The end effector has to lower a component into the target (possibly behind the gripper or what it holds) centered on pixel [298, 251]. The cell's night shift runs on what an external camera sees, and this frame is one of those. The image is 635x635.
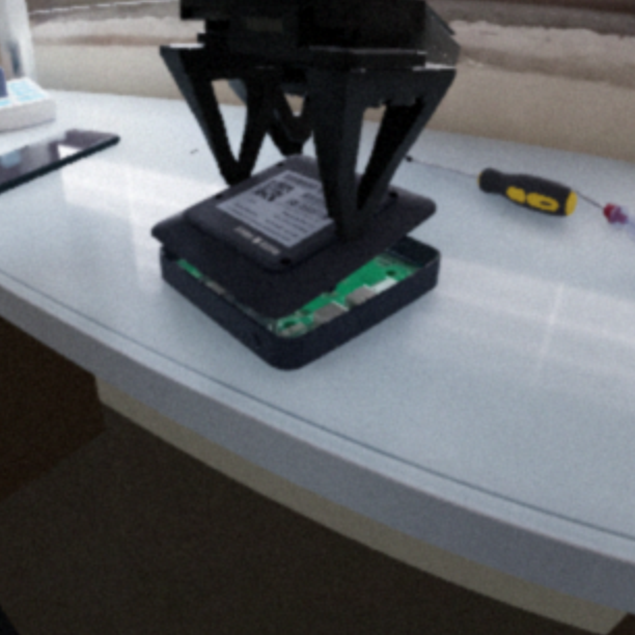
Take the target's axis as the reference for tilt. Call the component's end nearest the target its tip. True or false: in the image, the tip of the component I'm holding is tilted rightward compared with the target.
True
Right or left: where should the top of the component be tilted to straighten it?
right
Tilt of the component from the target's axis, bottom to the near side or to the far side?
far side
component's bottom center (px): (290, 225)
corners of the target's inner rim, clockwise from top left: (154, 247), (304, 193), (445, 252), (286, 343)
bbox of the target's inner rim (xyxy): [154, 193, 445, 343]
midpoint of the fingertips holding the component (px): (287, 206)
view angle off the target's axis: 62 deg
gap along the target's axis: 16.3 mm
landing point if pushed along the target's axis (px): (290, 254)
